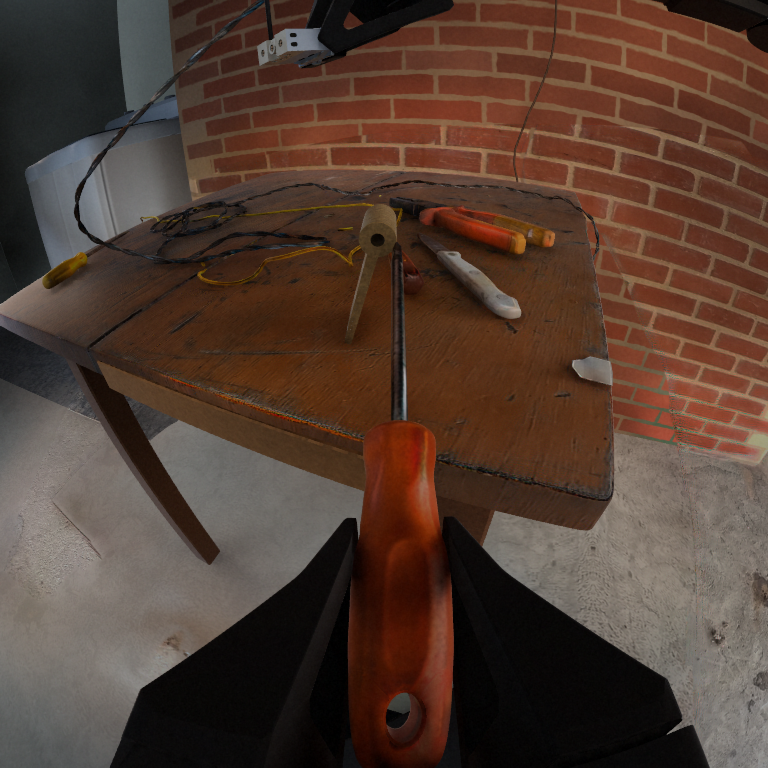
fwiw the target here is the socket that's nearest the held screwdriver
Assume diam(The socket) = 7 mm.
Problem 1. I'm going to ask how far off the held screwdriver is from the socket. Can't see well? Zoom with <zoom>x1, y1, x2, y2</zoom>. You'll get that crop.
<zoom>330, 200, 430, 300</zoom>
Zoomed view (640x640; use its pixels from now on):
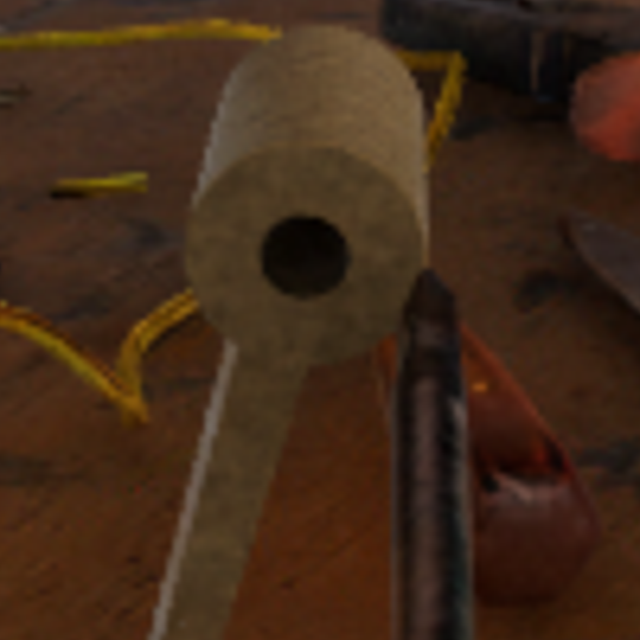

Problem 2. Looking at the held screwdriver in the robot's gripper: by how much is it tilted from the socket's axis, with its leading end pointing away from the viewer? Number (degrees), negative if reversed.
-13.2

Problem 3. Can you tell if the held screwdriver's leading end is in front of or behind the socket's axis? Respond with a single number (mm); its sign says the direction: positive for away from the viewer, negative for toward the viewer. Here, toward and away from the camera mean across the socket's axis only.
-0.5

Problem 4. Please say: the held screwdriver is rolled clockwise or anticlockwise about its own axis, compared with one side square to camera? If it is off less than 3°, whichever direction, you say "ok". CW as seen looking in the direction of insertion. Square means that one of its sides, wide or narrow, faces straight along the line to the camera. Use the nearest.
clockwise

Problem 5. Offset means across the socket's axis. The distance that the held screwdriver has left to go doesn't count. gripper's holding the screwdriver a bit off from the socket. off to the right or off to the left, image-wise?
to the right

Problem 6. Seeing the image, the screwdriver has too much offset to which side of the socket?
The right

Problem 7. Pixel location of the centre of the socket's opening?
(304, 256)

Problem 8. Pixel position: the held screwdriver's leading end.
(426, 272)

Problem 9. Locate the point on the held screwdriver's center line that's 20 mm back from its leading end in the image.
(429, 421)

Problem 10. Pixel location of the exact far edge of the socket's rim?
(302, 298)

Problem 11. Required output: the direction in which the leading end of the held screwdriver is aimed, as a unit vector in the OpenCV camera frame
[0.01, -0.79, 0.61]

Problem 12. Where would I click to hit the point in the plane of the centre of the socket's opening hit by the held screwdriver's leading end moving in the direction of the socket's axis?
(425, 256)

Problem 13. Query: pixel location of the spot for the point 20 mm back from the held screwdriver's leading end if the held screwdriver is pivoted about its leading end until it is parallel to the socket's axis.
(427, 363)
